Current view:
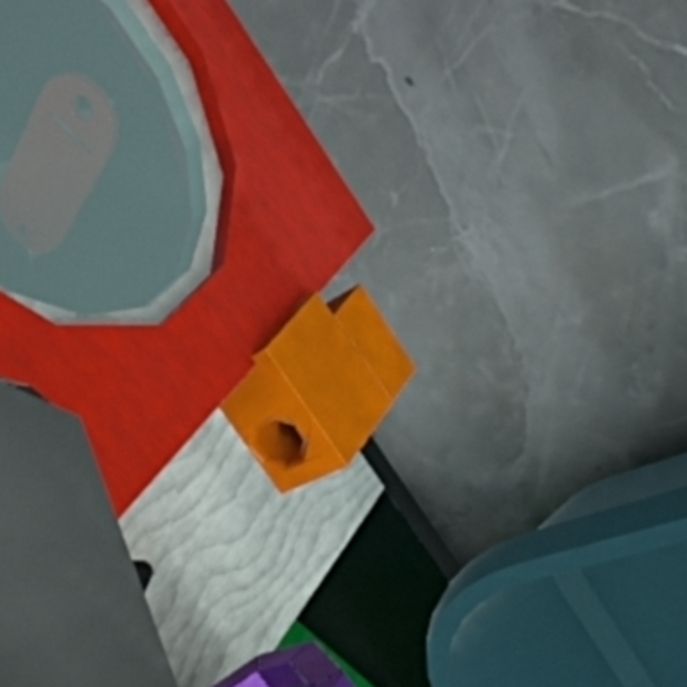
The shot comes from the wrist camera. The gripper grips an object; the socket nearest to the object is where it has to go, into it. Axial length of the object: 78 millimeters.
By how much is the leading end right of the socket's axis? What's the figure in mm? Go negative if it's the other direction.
-4.1
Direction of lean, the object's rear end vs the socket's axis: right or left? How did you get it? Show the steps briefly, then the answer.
Leading end at (147, 567)
10 mm back along its center line: (106, 594)
If it were straight, that would be at (118, 603)
The difference has a component of 14.6 px left
At about 5.96 px/mm, that's 14.6 / 5.96 = 2.4 mm
Its rear end leans asin(2.4 / 10) = 14° that way, so its leading end points right
Final answer: Left
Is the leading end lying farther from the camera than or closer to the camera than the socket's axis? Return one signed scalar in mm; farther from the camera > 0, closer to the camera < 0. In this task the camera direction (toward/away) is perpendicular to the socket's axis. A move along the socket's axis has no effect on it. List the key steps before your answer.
Leading end at (147, 567), socket at (278, 444)
Gap along the axis ≈ 46.9 mm
Pushed straight in, it lands at (264, 427)
Its miss has a component of 5.9 px closer to the camera
Scale that way ≈ 4.15 px/mm
Offset = 5.9 / 4.15 = 1.4 mm
Final answer: -1.4
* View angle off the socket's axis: 40°
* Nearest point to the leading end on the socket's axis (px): (162, 587)
